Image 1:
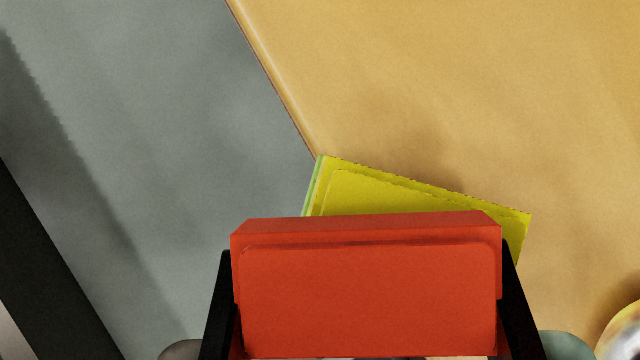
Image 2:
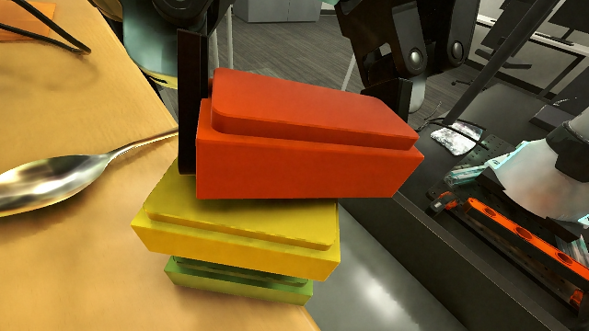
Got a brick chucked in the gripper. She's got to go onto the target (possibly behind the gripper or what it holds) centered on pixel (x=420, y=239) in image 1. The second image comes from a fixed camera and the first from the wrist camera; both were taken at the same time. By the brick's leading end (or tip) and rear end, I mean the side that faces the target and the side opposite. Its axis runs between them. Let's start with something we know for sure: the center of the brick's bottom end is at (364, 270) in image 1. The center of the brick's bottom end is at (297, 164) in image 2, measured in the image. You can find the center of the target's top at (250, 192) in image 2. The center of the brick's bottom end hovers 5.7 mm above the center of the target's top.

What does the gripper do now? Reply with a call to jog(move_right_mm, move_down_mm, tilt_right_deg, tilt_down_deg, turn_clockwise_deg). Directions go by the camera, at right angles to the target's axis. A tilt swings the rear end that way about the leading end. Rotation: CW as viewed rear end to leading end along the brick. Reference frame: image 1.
jog(16.6, -7.5, 7, -4, 19)
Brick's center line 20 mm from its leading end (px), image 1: (365, 296)
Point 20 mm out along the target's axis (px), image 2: (252, 147)
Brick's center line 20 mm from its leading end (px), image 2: (316, 114)
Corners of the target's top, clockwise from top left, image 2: (181, 149), (335, 179), (337, 247), (136, 210)
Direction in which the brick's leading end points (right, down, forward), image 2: [-0.27, 0.74, 0.62]
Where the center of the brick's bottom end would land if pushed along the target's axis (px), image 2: (295, 174)
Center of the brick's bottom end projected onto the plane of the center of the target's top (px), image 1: (361, 266)
